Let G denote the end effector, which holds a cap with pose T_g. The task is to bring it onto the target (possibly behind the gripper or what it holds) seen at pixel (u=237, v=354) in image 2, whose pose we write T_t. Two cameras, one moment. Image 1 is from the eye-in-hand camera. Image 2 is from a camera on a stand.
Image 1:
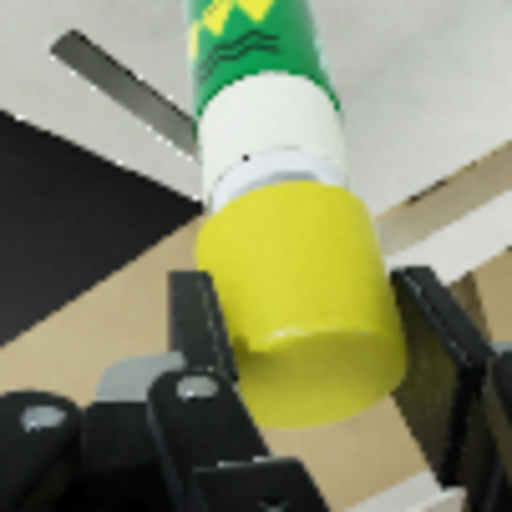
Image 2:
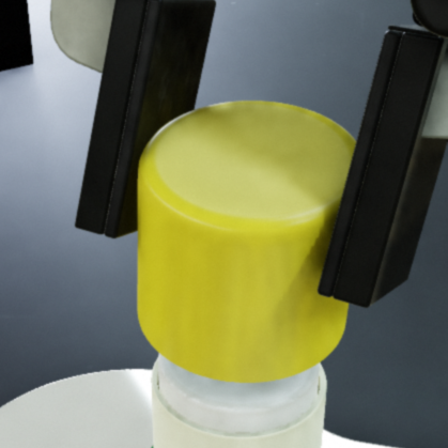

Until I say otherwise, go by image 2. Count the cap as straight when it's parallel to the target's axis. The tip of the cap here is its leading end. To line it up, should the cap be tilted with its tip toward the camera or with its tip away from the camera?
Tilt it 4° with its tip toward the camera.
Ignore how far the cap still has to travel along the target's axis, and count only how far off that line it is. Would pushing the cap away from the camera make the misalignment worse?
Yes
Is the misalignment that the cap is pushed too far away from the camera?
Yes
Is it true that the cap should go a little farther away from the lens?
No
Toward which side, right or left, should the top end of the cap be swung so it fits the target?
left
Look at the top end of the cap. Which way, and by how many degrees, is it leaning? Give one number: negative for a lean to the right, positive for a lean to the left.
-2°
